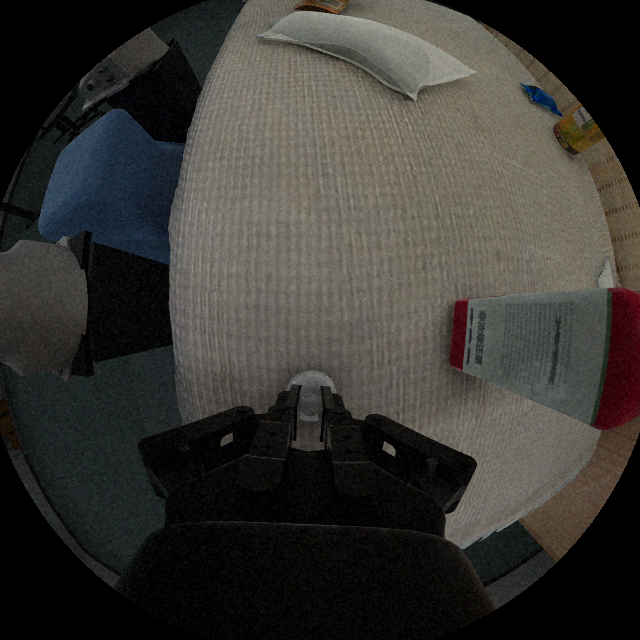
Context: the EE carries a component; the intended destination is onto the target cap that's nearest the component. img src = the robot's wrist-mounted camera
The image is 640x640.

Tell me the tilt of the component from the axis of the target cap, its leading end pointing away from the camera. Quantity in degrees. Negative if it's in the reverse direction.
-9
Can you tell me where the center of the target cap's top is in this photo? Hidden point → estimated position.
(310, 399)
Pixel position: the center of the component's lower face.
(310, 401)
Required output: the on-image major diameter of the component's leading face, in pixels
20 px
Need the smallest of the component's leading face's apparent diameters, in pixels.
16 px
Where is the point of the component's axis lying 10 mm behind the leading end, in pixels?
(309, 409)
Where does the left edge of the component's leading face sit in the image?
(300, 400)
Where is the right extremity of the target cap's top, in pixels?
(336, 401)
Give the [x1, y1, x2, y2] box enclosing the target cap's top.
[285, 375, 336, 421]
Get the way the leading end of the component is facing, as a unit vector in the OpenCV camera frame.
[0.00, -0.19, 0.98]
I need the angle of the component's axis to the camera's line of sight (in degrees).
31°
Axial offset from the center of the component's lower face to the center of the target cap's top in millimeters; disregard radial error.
4.4 mm
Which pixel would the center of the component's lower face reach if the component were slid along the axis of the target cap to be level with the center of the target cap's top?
(310, 399)
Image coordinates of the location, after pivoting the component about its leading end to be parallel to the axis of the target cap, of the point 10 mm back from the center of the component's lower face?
(309, 407)
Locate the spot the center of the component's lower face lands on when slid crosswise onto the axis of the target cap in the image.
(310, 401)
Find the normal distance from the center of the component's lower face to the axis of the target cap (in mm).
0.1 mm
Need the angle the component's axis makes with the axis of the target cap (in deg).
9°
